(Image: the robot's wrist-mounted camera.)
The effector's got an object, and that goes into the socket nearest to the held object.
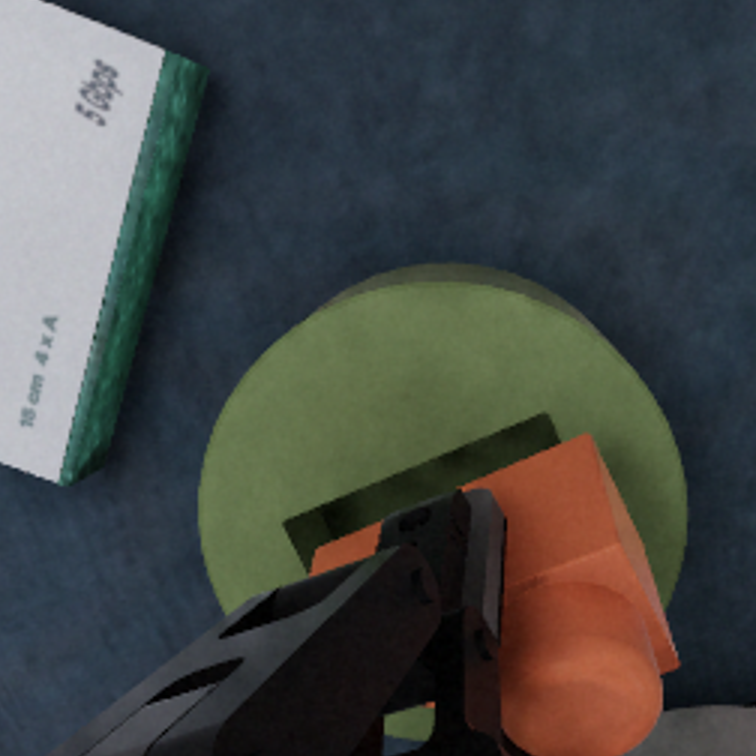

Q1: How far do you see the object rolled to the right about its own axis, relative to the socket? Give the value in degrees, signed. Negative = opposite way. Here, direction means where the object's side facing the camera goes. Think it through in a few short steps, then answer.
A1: Across its leading end, its midline runs from x=349, y=599 to x=617, y=489
Matched to the socket, that would run from x=345, y=593 to x=620, y=495
So it's rolled about 3° to the left
So: -3
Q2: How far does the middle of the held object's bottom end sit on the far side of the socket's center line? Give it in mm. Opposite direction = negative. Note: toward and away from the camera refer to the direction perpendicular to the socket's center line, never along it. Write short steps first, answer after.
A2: Leading end at x=477, y=546, socket at x=440, y=532
Gap along the axis ≈ 14.2 mm
Pushed straight in, it lands at x=477, y=523
Its miss has a component of 9.8 px nearer to the camera
Scale that way ≈ 4.1 px/mm
Offset = 9.8 / 4.1 = 2.4 mm
So: -2.4
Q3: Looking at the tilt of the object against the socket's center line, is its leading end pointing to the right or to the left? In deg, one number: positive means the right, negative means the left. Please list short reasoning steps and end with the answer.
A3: Leading end at x=477, y=546
10 mm back along its center line: x=479, y=575
If it were straight, that would be at x=478, y=564
The difference has a component of 1.5 px to the right
At about 4.91 px/mm, that's 1.5 / 4.91 = 0.3 mm
Its rear end leans asin(0.3 / 10) = 2° that way, so its leading end points to the left
So: -2
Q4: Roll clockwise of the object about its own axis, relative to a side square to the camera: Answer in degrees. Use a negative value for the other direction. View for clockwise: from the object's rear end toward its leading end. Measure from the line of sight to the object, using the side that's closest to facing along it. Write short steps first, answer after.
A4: Across its leading end, its midline runs from x=349, y=599 to x=617, y=489
Square to the camera, that would run from x=329, y=553 to x=627, y=540
So it's rolled about 24° anticlockwise
So: -24
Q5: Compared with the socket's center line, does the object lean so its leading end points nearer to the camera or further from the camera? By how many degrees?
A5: Nearer, 14°
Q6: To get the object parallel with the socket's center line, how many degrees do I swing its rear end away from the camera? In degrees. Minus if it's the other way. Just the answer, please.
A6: -14
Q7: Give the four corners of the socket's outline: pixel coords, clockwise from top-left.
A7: x=280, y=522, x=547, y=410, x=602, y=542, x=343, y=643
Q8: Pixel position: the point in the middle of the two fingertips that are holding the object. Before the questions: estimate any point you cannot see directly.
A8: x=488, y=604
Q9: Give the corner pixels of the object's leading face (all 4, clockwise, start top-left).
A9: x=312, y=548, x=589, y=429, x=644, y=544, x=383, y=646
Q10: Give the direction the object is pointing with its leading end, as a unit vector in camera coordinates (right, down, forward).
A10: [0.01, -0.55, 0.84]
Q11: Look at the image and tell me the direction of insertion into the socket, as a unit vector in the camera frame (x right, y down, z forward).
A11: [0.03, -0.32, 0.95]
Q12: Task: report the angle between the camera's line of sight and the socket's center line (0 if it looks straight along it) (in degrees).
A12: 21°
